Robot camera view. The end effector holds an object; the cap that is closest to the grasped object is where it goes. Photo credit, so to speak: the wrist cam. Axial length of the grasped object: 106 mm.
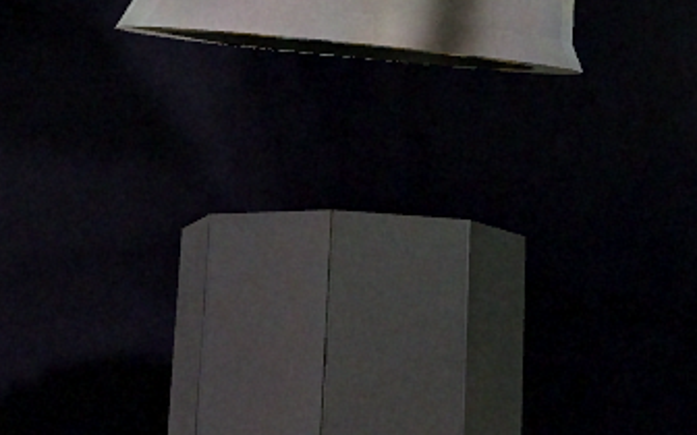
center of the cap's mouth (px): (352, 51)
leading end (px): (353, 230)
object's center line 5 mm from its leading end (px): (349, 330)
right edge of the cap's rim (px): (537, 69)
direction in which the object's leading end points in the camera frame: [0.02, -0.96, 0.27]
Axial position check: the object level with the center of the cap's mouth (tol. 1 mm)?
no
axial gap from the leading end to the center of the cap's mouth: 9 mm
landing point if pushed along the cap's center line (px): (371, 53)
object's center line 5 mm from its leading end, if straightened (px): (343, 330)
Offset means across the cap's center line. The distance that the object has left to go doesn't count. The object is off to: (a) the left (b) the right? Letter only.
b
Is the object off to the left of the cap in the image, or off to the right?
It's off to the right.
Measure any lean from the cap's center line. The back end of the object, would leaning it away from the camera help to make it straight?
Yes
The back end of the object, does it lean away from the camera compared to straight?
No
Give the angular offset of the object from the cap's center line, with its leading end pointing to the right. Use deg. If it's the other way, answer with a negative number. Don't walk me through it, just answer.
-4
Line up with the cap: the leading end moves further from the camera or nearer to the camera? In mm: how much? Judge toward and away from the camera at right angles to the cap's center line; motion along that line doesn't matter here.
Hard to tell from this view: probably between 5 mm nearer and 9 mm further. I'd look again from closer, or from another side.
